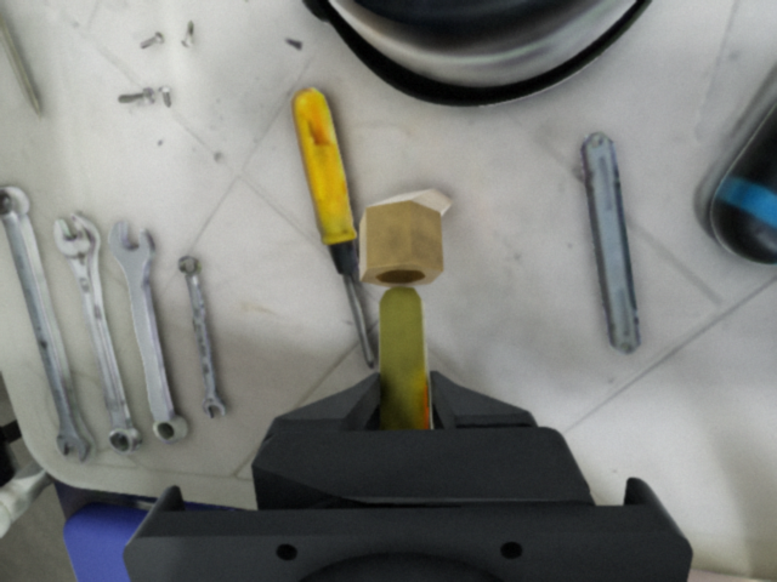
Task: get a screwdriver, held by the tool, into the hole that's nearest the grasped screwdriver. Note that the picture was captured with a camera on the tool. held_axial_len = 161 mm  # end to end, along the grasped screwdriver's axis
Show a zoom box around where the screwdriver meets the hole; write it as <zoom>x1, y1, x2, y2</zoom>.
<zoom>300, 220, 540, 460</zoom>
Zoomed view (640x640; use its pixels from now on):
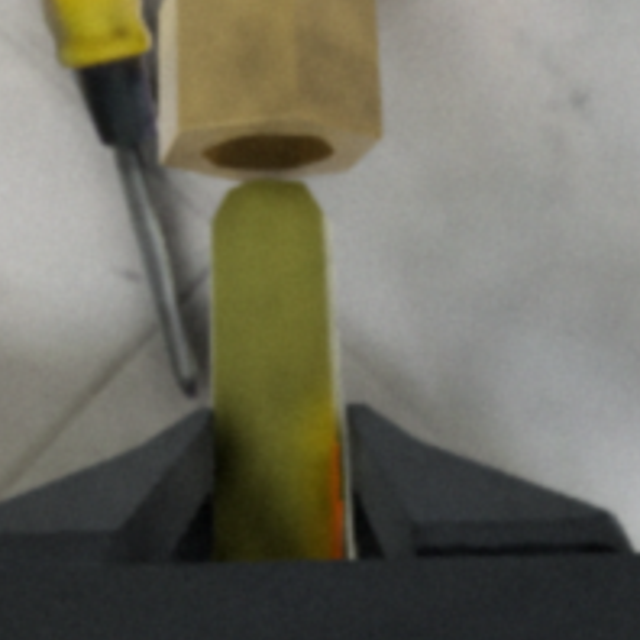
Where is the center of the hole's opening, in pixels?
(268, 153)
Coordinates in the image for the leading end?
(268, 187)
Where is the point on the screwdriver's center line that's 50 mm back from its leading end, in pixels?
(277, 505)
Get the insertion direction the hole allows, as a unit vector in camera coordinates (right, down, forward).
[-0.02, -0.97, 0.26]
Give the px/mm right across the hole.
6.2
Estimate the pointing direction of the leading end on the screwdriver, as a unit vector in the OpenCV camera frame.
[-0.02, -0.94, 0.33]
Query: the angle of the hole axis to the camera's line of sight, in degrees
73°
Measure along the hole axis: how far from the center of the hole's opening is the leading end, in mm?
5.1 mm
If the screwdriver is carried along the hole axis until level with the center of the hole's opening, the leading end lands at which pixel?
(267, 157)
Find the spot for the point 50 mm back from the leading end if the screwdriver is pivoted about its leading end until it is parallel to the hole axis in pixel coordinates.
(278, 506)
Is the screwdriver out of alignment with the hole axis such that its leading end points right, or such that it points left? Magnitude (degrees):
0°
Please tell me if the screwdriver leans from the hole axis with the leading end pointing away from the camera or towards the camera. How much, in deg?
away, 5°
